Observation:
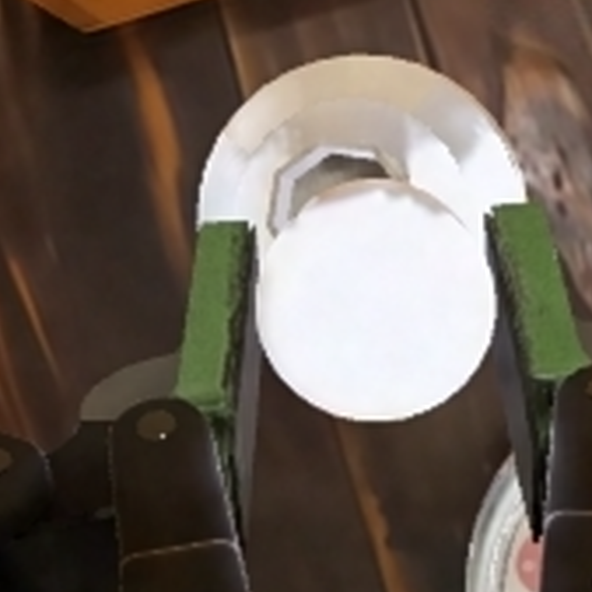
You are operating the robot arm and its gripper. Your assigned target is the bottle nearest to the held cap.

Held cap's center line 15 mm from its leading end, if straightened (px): (369, 288)
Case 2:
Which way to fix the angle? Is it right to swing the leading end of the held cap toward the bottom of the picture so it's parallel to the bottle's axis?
Yes
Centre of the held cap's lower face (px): (376, 284)
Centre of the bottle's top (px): (337, 210)
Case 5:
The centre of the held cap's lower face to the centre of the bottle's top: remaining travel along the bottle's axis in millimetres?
Unclear when looking along the axis: about 20 to 41 mm. A look from the side would settle it.
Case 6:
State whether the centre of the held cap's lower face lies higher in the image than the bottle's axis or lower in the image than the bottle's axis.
Lower
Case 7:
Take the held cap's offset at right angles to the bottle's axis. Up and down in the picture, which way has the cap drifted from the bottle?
Down
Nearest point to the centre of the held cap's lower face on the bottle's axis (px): (319, 204)
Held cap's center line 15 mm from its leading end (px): (375, 302)
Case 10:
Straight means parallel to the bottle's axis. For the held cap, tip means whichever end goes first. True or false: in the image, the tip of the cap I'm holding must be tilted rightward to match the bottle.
True
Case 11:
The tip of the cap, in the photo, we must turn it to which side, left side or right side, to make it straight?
right
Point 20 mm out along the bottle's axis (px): (326, 206)
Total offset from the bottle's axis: 15.2 mm
